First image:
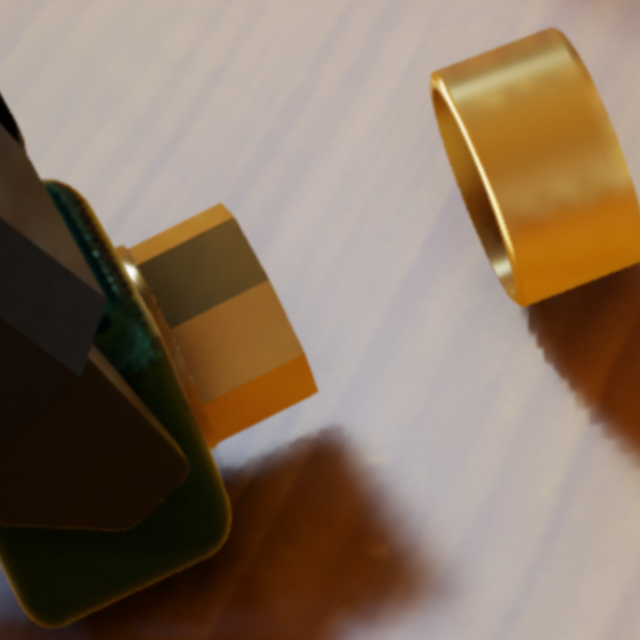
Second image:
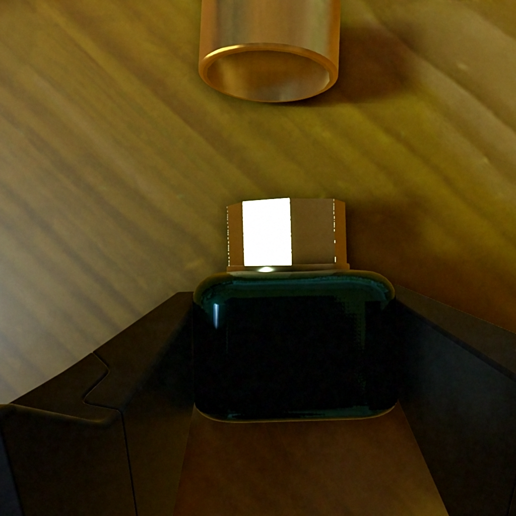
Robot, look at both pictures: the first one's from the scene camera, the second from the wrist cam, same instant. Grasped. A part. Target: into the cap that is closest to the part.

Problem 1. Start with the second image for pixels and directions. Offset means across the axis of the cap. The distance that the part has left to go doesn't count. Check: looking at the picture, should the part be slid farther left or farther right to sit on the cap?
Farther left
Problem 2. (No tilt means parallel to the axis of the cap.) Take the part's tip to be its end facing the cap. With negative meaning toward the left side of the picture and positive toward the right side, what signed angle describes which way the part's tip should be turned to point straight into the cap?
+4°
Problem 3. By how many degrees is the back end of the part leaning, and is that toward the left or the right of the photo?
4°, toward the right.
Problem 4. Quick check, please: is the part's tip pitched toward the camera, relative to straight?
Yes
